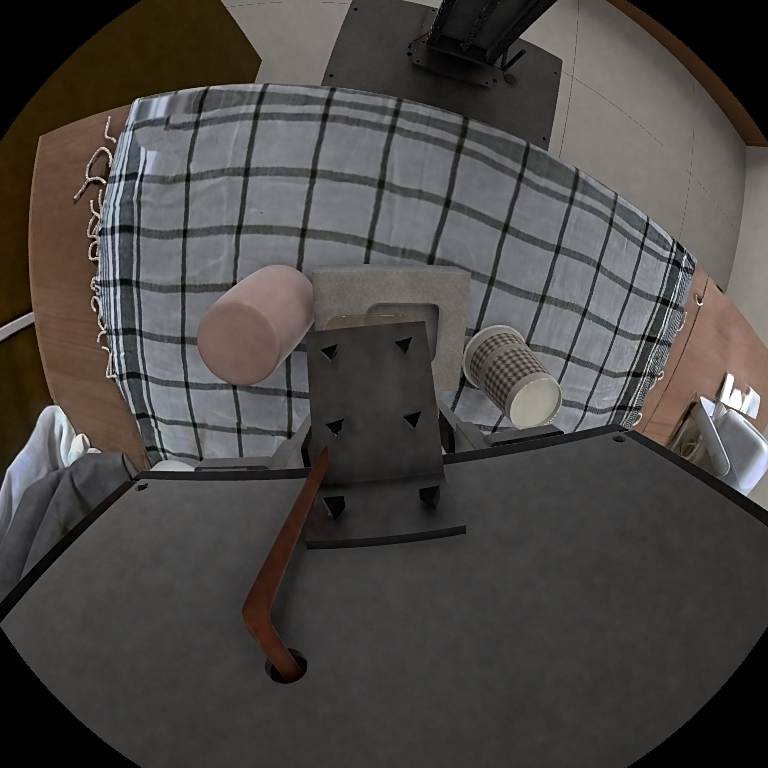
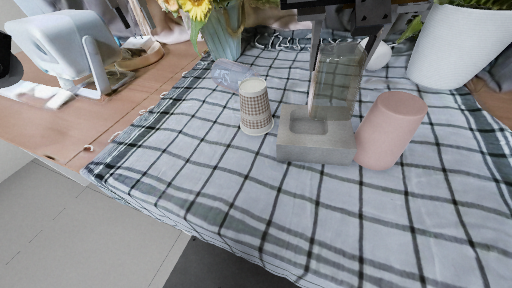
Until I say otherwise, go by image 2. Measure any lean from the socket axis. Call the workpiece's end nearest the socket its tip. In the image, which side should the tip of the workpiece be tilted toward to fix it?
Left

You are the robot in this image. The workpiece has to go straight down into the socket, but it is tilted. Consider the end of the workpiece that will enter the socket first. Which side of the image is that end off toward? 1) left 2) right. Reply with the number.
2

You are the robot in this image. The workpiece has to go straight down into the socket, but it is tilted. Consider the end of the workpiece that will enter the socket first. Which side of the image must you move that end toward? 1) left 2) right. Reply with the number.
1

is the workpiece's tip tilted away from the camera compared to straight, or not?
no

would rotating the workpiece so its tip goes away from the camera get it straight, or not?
yes

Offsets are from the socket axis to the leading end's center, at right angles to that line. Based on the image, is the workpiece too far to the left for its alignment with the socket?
No
